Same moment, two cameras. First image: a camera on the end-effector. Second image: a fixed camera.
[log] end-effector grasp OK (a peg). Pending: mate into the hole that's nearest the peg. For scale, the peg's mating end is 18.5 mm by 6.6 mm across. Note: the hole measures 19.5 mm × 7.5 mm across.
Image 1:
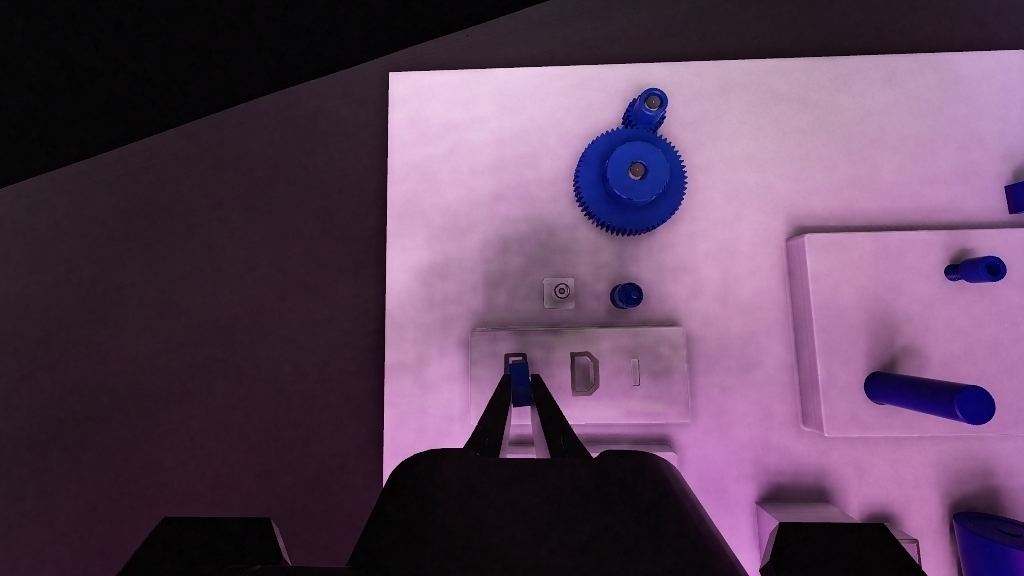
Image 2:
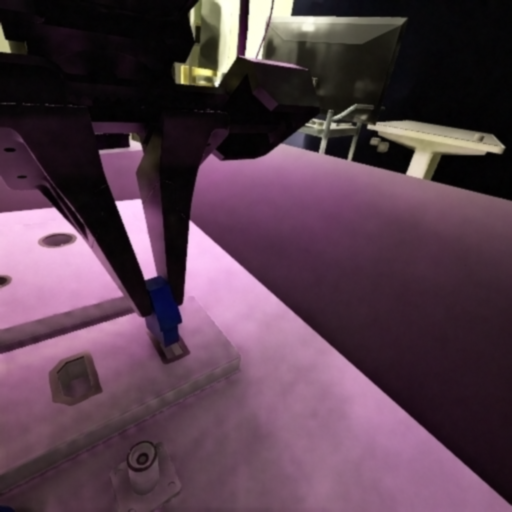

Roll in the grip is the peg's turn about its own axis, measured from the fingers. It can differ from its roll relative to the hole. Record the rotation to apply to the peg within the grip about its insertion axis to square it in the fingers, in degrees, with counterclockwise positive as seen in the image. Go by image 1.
-7.5°
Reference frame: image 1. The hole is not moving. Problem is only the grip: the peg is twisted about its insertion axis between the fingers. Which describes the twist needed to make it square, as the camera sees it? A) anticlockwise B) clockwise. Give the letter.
B
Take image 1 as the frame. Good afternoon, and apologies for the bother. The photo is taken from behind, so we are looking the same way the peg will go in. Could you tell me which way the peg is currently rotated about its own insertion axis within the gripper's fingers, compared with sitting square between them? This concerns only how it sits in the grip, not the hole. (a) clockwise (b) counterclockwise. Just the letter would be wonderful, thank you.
b
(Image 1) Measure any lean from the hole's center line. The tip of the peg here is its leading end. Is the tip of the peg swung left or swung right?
It's swung left.
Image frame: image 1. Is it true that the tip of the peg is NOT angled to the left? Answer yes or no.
no
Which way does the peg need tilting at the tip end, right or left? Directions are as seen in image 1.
Right
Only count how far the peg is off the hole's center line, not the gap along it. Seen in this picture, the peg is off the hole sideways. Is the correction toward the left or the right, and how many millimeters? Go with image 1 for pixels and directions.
Toward the left, 2.2 mm
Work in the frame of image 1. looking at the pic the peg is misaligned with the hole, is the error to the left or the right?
to the right
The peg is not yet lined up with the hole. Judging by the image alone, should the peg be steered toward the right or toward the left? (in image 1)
Toward the left
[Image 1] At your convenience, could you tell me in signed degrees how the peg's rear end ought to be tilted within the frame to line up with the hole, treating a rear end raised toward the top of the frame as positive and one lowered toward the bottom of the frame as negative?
+9.5°
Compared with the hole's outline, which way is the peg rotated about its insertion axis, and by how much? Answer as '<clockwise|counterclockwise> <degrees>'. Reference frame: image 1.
counterclockwise 5.8
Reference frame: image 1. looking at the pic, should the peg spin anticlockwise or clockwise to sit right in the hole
clockwise
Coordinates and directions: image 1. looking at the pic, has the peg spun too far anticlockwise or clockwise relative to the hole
anticlockwise
